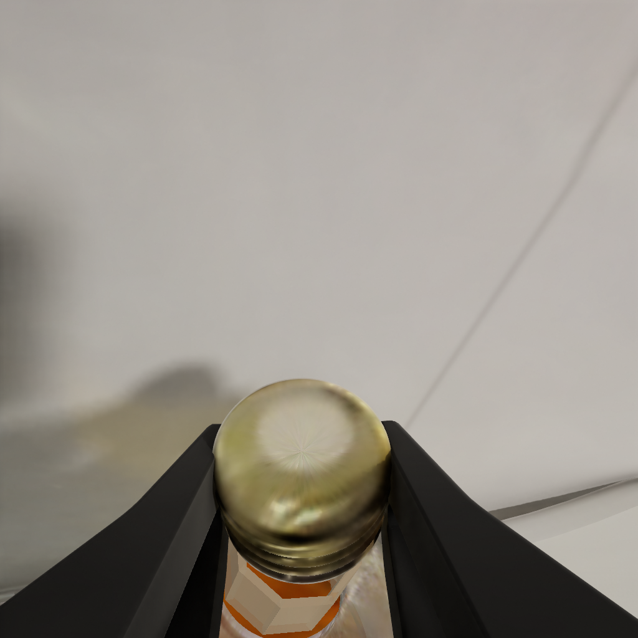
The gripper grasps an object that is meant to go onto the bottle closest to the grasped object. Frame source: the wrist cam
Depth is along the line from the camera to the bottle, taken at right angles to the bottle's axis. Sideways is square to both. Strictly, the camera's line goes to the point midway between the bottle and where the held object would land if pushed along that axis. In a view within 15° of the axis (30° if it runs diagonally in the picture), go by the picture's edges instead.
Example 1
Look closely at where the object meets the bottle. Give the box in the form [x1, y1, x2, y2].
[170, 308, 500, 638]
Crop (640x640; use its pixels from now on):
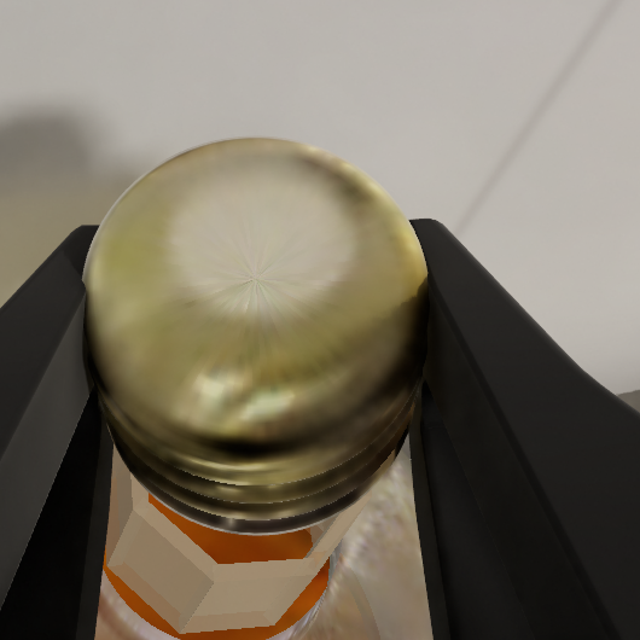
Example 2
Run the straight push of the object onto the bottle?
No. Swing the object's rear end 9° right and 11° away from the camera, pivoting on its lower end. Shift the object 3 mm right and 5 mm toward the camera. Then push it straight on.
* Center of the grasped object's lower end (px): [259, 369]
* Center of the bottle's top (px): [250, 453]
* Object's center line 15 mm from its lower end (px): [261, 302]
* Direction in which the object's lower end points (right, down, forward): [-0.03, 0.59, 0.80]
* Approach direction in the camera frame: [-0.26, 0.65, 0.71]
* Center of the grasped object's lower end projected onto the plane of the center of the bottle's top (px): [248, 391]
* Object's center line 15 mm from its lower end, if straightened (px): [304, 287]
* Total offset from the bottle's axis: 6 mm
